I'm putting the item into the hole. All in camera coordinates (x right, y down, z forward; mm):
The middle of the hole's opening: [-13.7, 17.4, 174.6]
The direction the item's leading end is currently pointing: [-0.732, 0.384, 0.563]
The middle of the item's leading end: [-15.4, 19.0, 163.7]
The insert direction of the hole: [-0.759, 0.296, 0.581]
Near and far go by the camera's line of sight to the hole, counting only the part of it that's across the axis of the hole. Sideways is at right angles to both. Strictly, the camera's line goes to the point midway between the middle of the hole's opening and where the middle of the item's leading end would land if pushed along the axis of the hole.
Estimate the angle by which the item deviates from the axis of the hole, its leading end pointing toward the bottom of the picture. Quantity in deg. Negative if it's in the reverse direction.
+5
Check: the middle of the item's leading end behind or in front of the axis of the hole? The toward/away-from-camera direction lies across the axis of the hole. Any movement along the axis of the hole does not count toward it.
In front
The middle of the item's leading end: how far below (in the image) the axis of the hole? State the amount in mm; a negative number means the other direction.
+1.8
